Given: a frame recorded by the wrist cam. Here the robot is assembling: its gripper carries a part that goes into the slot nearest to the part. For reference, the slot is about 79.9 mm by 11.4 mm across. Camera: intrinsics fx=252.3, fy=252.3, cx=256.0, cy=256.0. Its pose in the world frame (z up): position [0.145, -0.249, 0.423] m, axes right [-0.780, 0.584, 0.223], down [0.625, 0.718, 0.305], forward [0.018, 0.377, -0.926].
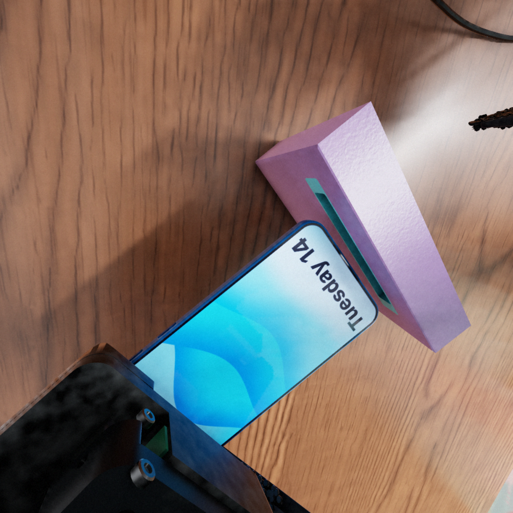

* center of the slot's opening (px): (355, 252)
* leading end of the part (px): (349, 266)
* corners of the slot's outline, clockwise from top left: (314, 192), (324, 193), (391, 305), (378, 296)
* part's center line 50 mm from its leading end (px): (280, 322)
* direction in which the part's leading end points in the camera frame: [0.78, -0.63, 0.01]
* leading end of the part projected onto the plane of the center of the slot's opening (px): (358, 259)
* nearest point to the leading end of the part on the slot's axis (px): (346, 259)
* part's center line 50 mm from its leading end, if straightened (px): (280, 321)

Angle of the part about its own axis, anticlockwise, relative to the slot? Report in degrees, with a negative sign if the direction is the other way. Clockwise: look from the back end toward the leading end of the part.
5

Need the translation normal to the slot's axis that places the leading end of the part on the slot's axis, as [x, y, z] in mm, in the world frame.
[0.0, -5.6, 1.0]

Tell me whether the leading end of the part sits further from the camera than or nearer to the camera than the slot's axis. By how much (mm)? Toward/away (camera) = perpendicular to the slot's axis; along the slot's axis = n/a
further, 4.1 mm

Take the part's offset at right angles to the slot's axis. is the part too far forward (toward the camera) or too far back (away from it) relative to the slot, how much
too far back, 4.1 mm

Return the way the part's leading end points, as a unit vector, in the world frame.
[-1.00, 0.01, -0.03]

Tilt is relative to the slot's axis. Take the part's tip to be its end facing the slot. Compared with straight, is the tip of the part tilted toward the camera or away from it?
The tip is tilted 2° away from the camera.

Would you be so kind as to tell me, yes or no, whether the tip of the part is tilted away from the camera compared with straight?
Yes

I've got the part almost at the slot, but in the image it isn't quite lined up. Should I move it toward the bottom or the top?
top

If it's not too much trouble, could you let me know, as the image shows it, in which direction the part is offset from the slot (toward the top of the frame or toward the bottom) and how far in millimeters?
Toward the bottom of the frame, 4.0 mm

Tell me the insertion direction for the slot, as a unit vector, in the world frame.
[-1.00, 0.00, 0.00]

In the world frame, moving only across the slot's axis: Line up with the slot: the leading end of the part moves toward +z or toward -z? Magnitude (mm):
+z, 1.0 mm

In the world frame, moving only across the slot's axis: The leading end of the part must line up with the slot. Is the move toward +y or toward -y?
-y
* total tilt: 2°
